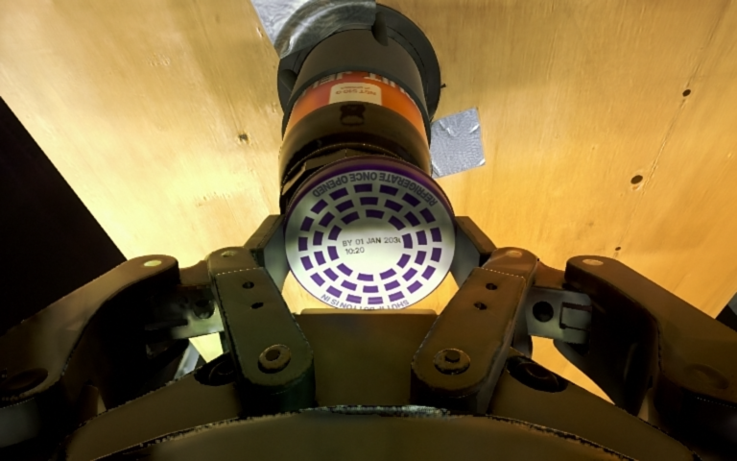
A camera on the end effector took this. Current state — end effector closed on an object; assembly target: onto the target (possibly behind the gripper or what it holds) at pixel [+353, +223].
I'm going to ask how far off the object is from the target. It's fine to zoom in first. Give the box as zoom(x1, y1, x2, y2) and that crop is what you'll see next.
zoom(200, 70, 490, 360)
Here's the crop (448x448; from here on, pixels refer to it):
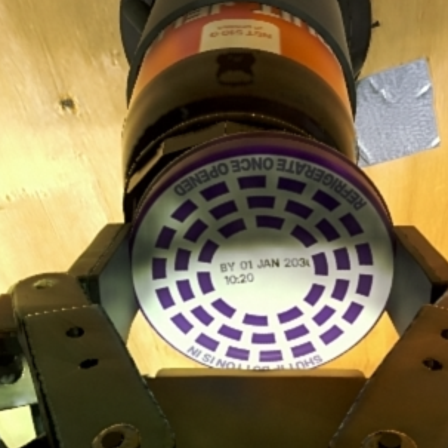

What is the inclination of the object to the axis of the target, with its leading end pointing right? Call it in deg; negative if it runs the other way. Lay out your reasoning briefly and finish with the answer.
Leading end at (262, 256)
10 mm back along its center line: (262, 278)
If it were straight, that would be at (263, 285)
The difference has a component of 0.8 px left
At about 4.19 px/mm, that's 0.8 / 4.19 = 0.2 mm
Its rear end leans asin(0.2 / 10) = 1° that way, so its leading end points right
Final answer: 1

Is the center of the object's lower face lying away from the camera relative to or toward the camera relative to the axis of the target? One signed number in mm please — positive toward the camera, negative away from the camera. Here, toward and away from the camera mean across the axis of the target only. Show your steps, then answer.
Leading end at (262, 256), target at (237, 236)
Gap along the axis ≈ 7.0 mm
Pushed straight on, it lands at (262, 238)
Its miss has a component of 1.7 px away from the camera
Scale that way ≈ 2.91 px/mm
Offset = 1.7 / 2.91 = 0.6 mm
Final answer: -0.6

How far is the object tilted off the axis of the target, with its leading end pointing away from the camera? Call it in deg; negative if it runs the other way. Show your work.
Leading end at (262, 256)
10 mm back along its center line: (262, 278)
If it were straight, that would be at (263, 285)
The difference has a component of 5.7 px toward the camera
At about 2.97 px/mm, that's 5.7 / 2.97 = 1.9 mm
Its rear end leans asin(1.9 / 10) = 11° that way, so its leading end points away from the camera
Final answer: 11

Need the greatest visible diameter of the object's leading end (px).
264 px

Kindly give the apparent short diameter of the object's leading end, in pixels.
226 px

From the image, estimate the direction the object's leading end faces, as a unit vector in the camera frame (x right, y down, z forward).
[0.01, -0.51, 0.86]
